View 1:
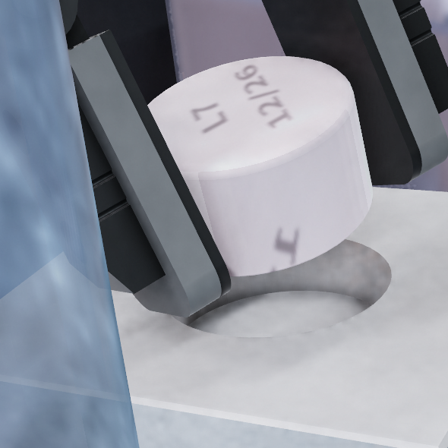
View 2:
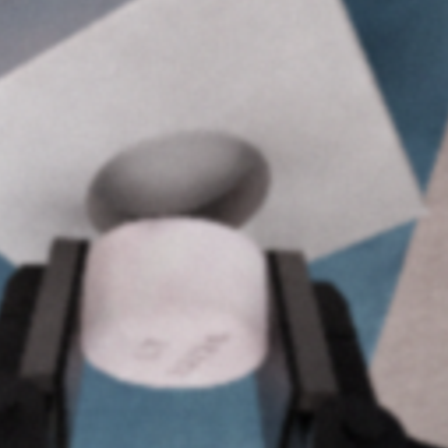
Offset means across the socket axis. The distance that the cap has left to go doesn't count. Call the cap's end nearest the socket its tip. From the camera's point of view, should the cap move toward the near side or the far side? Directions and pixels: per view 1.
Toward the far side.

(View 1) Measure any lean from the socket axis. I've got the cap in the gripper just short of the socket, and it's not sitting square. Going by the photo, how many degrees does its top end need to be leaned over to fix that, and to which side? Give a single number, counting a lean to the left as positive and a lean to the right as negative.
-6°

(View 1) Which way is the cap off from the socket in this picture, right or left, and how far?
Left, 1 mm

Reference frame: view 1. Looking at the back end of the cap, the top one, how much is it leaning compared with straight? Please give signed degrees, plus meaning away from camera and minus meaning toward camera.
-10°
